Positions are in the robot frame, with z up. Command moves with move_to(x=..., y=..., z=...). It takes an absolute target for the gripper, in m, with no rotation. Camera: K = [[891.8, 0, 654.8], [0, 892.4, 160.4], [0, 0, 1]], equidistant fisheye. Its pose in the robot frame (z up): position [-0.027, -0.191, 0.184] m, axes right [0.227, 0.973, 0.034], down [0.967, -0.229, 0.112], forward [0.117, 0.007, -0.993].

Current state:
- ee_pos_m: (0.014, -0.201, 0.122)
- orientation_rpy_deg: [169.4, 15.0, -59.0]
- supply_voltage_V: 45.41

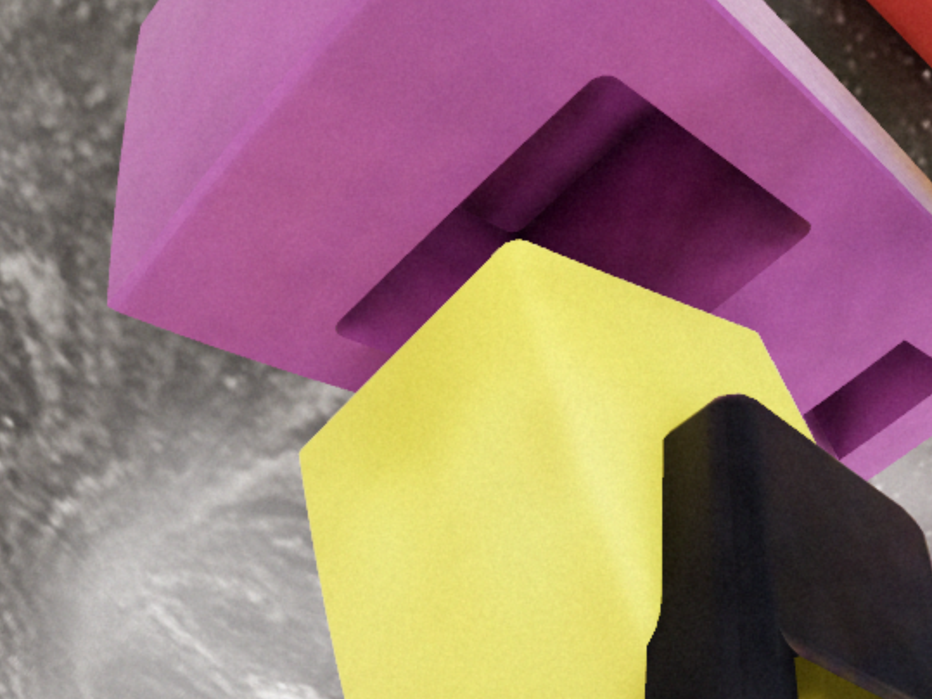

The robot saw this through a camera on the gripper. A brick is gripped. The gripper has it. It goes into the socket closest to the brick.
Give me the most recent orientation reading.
[169.4, 15.0, -59.0]
